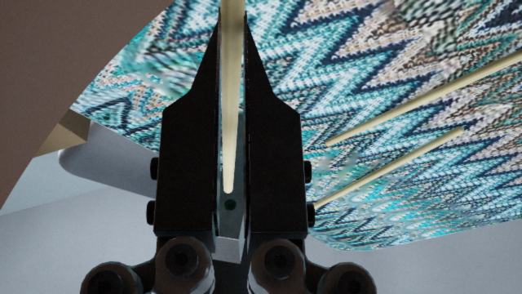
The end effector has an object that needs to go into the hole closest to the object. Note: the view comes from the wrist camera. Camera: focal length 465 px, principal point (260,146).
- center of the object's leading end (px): (228,189)
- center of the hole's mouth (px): (230,204)
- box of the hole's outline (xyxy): [224, 199, 236, 210]
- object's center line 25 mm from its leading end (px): (228,178)
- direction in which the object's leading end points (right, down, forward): [-0.07, 0.33, 0.94]
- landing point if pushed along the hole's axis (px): (230,207)
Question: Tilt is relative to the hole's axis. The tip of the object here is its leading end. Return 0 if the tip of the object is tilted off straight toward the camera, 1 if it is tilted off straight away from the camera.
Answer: 1
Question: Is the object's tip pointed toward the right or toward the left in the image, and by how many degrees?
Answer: Toward the left, 2°
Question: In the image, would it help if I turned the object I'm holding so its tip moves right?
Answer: Yes
